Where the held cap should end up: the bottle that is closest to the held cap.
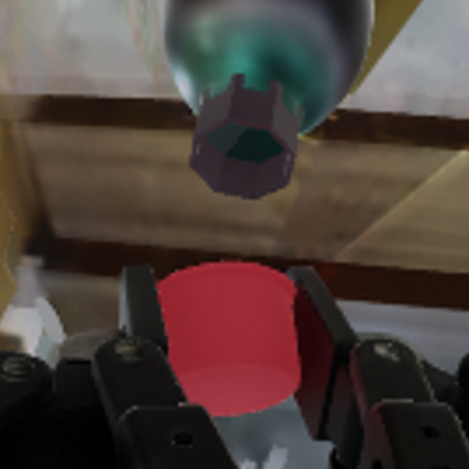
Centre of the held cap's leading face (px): (221, 301)
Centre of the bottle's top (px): (241, 161)
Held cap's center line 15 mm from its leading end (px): (225, 365)
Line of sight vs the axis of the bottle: 42°
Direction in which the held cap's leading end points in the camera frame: [0.03, -0.82, 0.57]
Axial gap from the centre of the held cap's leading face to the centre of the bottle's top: 33.7 mm
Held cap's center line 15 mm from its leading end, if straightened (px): (209, 359)
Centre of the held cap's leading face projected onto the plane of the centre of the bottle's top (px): (241, 192)
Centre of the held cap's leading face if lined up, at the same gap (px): (220, 271)

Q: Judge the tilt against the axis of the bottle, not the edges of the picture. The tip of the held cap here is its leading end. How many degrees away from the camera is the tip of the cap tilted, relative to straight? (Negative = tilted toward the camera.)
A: -7°

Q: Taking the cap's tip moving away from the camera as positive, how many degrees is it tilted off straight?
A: -7°

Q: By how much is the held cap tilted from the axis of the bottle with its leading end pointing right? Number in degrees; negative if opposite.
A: -14

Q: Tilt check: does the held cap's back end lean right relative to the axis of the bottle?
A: Yes

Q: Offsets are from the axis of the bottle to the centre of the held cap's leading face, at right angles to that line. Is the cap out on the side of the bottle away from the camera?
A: Yes

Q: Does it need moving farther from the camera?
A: No.
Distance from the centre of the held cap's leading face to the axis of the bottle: 10.1 mm
